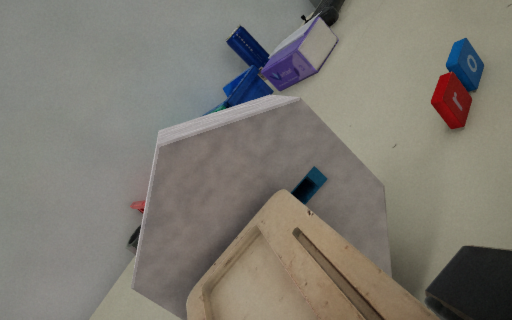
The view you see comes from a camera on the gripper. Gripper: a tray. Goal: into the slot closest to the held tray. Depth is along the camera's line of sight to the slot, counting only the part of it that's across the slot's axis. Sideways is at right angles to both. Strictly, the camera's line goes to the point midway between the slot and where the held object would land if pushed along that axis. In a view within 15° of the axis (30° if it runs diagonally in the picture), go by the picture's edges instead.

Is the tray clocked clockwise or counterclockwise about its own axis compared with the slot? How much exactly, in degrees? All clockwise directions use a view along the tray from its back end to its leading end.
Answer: Counterclockwise, 1 degree

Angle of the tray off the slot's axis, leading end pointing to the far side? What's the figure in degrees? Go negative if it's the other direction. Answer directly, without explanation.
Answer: 1

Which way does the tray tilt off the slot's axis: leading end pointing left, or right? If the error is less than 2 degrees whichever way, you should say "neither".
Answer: neither

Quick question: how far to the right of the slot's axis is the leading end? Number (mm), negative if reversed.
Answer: -13.2

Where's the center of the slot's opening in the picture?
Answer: (267, 233)

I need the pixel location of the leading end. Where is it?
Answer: (239, 245)

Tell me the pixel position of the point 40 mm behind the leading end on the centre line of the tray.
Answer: (264, 299)

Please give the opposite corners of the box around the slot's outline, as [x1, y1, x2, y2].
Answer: [214, 175, 318, 290]

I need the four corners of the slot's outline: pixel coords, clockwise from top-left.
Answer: (307, 175), (318, 187), (227, 290), (214, 281)

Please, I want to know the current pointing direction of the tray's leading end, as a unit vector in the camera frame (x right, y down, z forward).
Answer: [-0.24, -0.19, 0.95]

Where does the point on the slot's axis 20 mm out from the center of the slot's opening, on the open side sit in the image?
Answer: (281, 254)

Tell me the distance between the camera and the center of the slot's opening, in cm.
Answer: 15.8 cm

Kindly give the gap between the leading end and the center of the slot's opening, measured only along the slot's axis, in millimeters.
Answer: 4.9 mm

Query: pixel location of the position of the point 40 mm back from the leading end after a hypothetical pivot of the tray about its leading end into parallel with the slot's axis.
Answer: (266, 301)

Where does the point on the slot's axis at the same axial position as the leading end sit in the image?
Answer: (270, 238)

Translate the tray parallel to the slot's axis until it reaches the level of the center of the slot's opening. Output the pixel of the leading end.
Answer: (237, 240)
